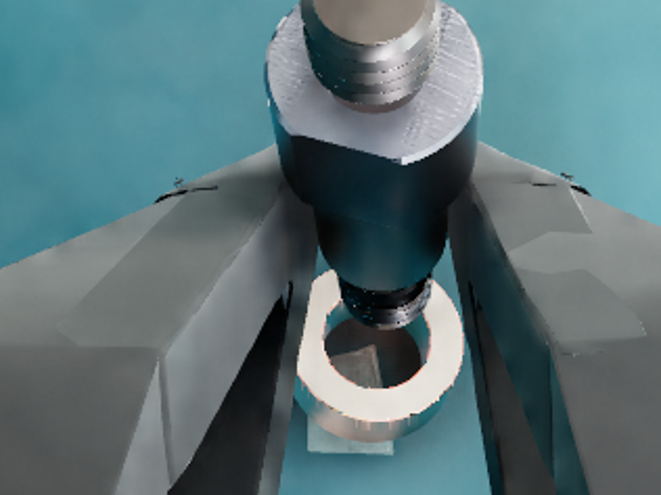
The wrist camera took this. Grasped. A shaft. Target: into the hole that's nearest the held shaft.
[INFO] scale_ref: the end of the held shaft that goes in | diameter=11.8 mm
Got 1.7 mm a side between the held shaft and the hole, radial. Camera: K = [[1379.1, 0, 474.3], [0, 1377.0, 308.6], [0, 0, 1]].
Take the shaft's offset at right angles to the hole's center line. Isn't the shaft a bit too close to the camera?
Yes
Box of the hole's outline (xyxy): [322, 288, 430, 388]

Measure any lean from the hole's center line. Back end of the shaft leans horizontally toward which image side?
Left

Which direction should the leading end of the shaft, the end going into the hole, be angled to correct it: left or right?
left
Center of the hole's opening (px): (376, 337)

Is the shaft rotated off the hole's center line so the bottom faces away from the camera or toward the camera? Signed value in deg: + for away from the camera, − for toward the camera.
3.9
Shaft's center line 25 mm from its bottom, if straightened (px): (409, 202)
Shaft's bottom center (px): (386, 291)
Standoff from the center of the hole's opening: 20.6 mm
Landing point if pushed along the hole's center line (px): (371, 350)
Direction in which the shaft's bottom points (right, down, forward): [-0.04, 0.35, 0.93]
